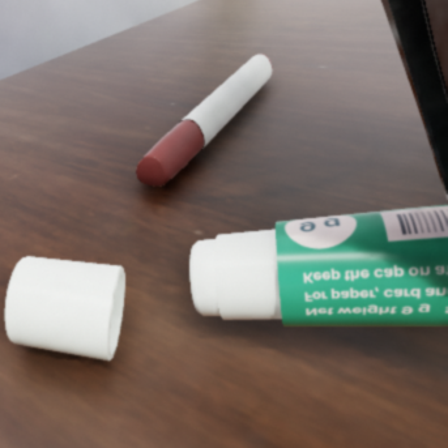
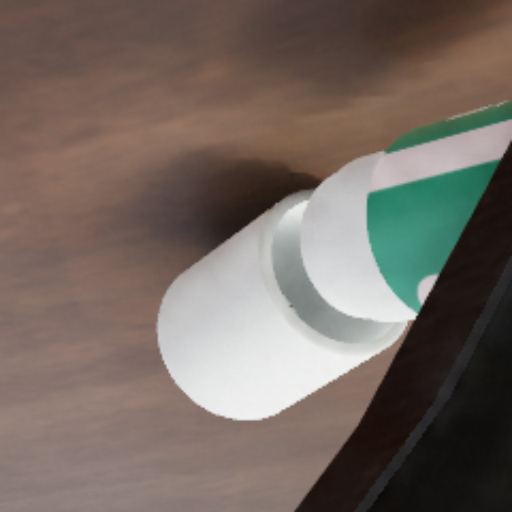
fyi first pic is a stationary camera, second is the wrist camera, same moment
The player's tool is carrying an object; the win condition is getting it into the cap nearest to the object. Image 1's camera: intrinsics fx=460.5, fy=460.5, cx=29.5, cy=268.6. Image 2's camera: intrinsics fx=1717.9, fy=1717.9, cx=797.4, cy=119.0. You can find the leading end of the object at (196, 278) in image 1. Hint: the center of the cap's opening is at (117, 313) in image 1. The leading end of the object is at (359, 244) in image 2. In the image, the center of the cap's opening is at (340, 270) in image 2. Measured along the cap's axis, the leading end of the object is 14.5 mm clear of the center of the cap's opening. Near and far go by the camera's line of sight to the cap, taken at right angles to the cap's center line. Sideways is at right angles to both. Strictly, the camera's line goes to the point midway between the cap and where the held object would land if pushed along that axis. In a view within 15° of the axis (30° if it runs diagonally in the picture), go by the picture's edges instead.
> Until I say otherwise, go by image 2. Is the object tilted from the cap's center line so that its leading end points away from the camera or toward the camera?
Away

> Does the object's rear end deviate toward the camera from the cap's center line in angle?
Yes

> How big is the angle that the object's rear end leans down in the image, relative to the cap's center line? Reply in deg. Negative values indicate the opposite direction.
+13

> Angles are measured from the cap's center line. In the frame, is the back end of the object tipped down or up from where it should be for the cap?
down

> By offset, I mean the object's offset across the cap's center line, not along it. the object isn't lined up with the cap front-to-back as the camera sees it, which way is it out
forward, toward the camera

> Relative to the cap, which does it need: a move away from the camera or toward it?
away

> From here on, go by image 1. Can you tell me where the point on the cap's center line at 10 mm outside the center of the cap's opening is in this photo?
(167, 320)

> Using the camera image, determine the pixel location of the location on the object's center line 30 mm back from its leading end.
(385, 268)

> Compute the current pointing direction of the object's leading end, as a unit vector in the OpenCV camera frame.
[-0.86, 0.06, 0.50]

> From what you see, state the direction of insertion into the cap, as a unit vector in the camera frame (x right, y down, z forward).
[-0.94, -0.11, 0.31]

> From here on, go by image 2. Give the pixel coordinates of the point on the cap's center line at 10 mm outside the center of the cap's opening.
(395, 233)

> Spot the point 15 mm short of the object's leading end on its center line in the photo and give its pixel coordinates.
(455, 222)

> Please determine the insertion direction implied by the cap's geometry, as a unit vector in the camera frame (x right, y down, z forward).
[-0.72, 0.43, 0.54]

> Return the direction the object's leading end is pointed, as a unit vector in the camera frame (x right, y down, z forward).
[-0.75, 0.18, 0.63]

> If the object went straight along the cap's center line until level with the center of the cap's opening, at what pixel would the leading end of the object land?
(277, 299)

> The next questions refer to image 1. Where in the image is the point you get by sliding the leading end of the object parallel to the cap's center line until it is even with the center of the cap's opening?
(123, 270)
